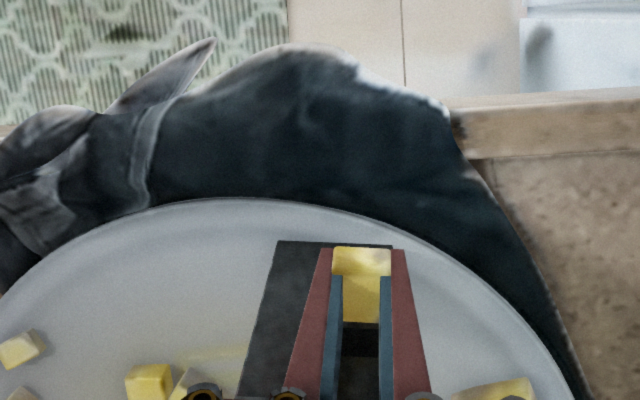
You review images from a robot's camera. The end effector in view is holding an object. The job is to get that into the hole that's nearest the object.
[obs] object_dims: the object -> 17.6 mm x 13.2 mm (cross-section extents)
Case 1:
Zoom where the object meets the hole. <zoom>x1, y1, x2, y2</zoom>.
<zoom>310, 230, 470, 390</zoom>
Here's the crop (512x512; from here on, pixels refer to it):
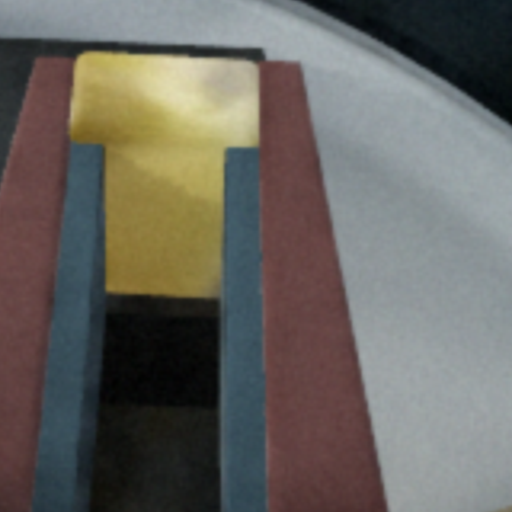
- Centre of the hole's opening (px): [151, 358]
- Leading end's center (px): [158, 254]
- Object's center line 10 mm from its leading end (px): [162, 173]
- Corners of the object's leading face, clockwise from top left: [72, 206], [247, 216], [249, 305], [64, 294]
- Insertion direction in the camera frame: [-0.03, 0.96, 0.28]
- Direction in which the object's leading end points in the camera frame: [-0.01, 0.86, 0.51]
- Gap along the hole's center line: 6.3 mm
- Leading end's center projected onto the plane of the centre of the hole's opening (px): [155, 312]

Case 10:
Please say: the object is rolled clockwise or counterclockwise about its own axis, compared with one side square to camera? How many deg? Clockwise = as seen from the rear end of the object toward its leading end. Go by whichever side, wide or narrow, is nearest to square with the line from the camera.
0 deg

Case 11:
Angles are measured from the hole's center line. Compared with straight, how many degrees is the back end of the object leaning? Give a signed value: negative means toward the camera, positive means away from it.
-14°

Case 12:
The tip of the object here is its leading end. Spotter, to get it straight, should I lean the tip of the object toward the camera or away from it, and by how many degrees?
Toward the camera, 14°

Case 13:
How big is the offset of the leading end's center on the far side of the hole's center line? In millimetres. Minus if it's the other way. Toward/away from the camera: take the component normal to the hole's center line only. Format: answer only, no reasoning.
9.3

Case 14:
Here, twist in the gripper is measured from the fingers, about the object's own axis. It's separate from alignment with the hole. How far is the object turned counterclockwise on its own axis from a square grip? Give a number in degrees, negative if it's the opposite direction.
0
